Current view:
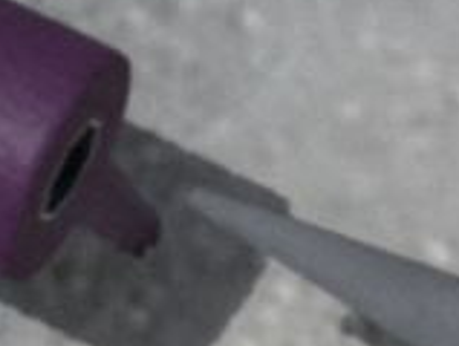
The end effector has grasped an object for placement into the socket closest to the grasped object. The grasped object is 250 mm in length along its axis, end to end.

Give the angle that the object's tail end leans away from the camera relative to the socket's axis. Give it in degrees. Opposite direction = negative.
0
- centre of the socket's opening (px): [71, 169]
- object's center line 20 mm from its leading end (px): [415, 302]
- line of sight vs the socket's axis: 76°
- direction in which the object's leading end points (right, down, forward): [-0.88, -0.44, 0.18]
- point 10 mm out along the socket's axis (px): [179, 222]
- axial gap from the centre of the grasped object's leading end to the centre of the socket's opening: 10.3 mm
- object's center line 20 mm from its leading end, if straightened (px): [415, 301]
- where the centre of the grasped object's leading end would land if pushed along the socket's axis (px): [82, 140]
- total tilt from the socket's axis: 0°
